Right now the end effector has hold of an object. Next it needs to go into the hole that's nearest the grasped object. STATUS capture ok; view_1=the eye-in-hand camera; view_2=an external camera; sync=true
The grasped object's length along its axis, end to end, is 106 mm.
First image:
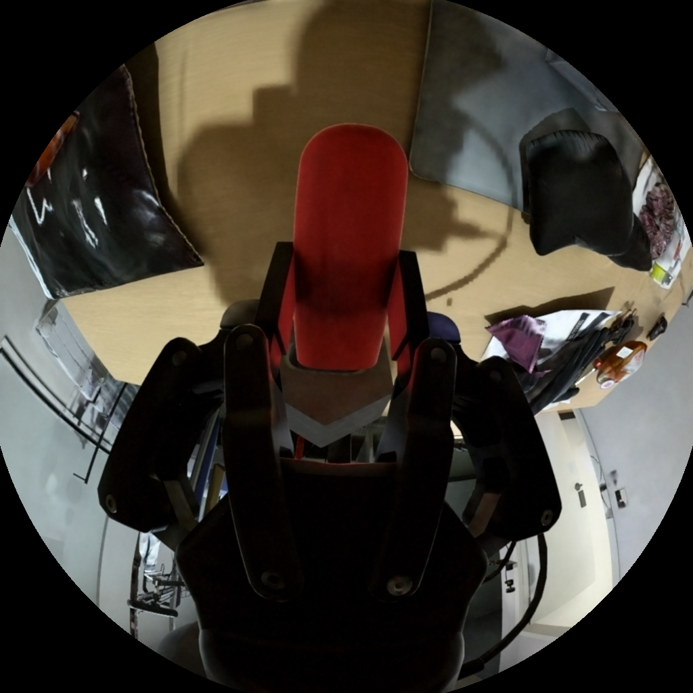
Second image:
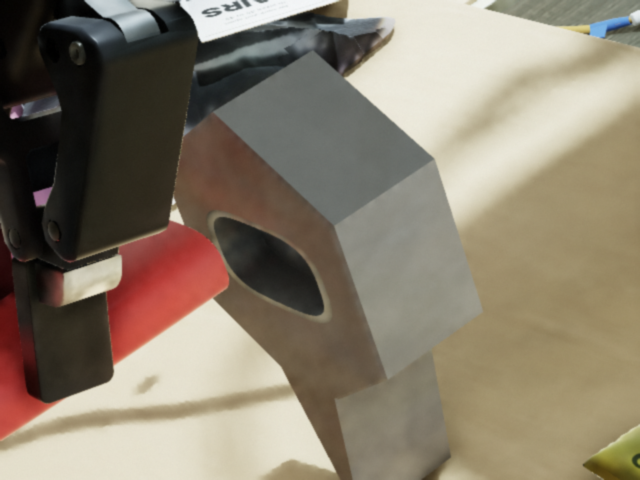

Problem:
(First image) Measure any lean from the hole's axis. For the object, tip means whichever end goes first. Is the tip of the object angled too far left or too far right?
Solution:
Too far right
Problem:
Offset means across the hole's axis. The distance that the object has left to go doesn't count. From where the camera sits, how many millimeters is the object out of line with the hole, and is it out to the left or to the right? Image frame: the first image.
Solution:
6.1 mm, to the right
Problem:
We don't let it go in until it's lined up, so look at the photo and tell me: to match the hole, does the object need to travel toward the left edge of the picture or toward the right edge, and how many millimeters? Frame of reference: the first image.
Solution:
Toward the left edge, 6.1 mm
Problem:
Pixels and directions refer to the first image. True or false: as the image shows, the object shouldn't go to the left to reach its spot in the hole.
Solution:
False
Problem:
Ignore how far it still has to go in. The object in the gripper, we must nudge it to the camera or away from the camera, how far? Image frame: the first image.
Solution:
Away from the camera, 16.4 mm.
